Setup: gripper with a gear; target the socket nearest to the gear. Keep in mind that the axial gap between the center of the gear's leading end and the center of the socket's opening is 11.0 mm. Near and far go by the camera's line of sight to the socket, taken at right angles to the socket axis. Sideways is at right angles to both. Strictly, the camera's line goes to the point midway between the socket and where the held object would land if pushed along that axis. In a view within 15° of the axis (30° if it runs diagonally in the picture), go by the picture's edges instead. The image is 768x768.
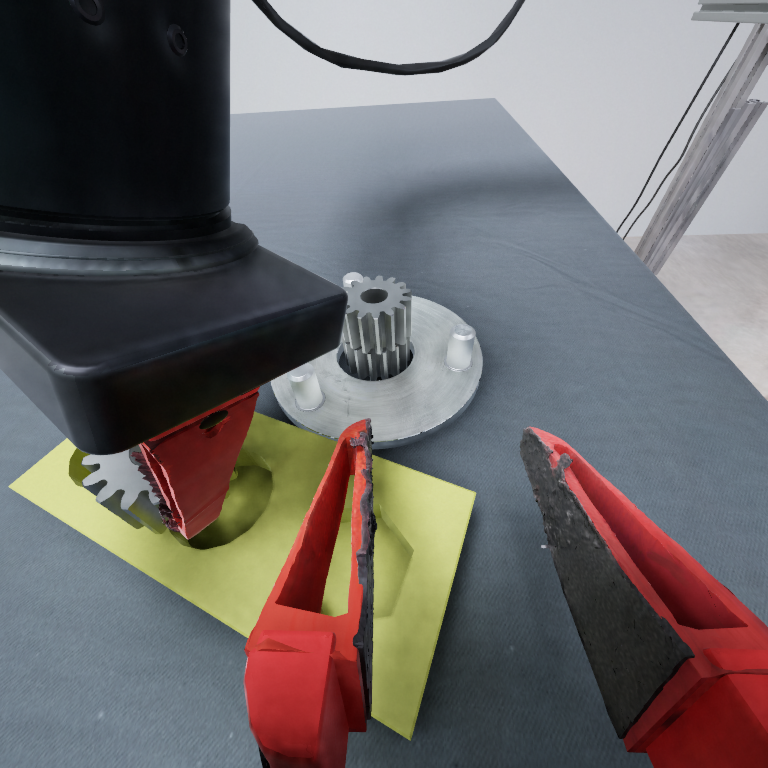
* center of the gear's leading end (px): x=181, y=478
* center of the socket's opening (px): x=221, y=494
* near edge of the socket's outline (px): x=254, y=524
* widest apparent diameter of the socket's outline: 119 px
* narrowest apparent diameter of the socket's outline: 83 px
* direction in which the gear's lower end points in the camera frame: [-0.10, 0.65, 0.76]
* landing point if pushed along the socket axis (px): x=195, y=490
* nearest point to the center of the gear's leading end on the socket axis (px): x=209, y=482
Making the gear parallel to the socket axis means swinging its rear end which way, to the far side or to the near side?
far side
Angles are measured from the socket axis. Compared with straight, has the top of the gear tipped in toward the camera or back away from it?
It has tipped 8 degrees in toward the camera.
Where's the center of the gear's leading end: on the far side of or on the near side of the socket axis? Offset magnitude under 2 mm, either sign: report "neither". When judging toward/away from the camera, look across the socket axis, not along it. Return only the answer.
far side
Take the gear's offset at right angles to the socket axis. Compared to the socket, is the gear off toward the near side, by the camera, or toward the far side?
Toward the far side, 10.9 mm.
